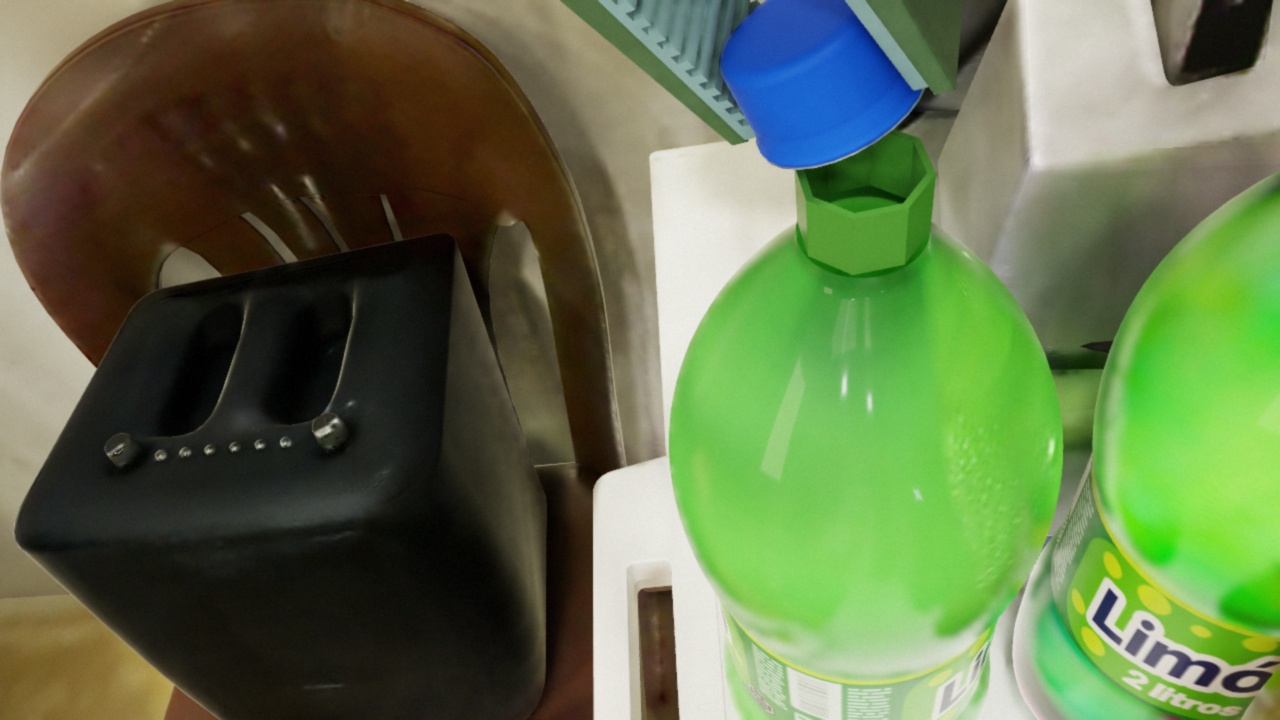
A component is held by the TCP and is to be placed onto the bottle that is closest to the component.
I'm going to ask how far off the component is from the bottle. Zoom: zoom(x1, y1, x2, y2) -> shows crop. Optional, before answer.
zoom(670, 0, 950, 280)
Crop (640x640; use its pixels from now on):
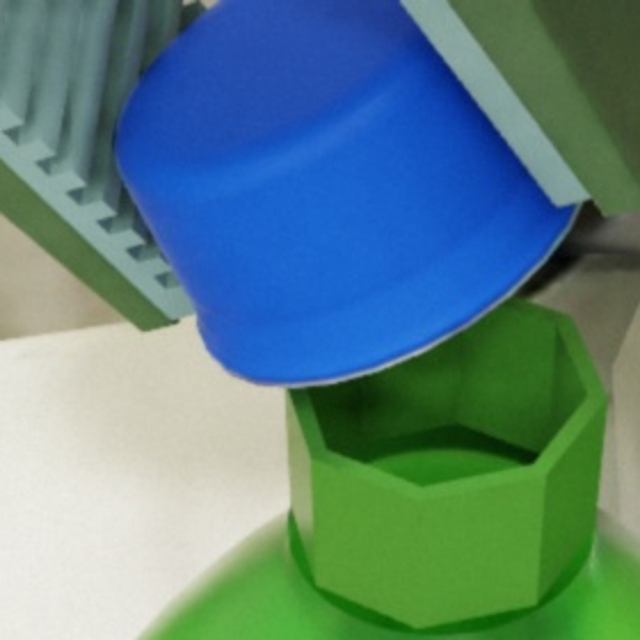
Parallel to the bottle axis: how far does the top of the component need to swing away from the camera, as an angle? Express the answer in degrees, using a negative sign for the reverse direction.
-6
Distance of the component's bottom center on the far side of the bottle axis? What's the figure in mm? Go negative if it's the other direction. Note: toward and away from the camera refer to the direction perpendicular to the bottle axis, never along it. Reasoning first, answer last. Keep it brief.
Bottom at [388, 243], bottle at [443, 386]
Gap along the axis ≈ 12.0 mm
Pushed straight on, it lands at [389, 361]
Its miss has a component of 26.4 px away from the camera
Scale that way ≈ 8.64 px/mm
Offset = 26.4 / 8.64 = 3.1 mm
Final answer: +3.1
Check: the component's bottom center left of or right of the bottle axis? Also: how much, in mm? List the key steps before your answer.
Bottom at [388, 243], bottle at [443, 386]
Gap along the axis ≈ 12.0 mm
Pushed straight on, it lands at [389, 361]
Its miss has a component of 54.1 px left
Scale that way ≈ 12.76 px/mm
Offset = 54.1 / 12.76 = 4.2 mm
Final answer: Left, 4.2 mm
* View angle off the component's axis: 60°
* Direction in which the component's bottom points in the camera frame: [0.52, 0.62, 0.59]
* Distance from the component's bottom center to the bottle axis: 5.2 mm
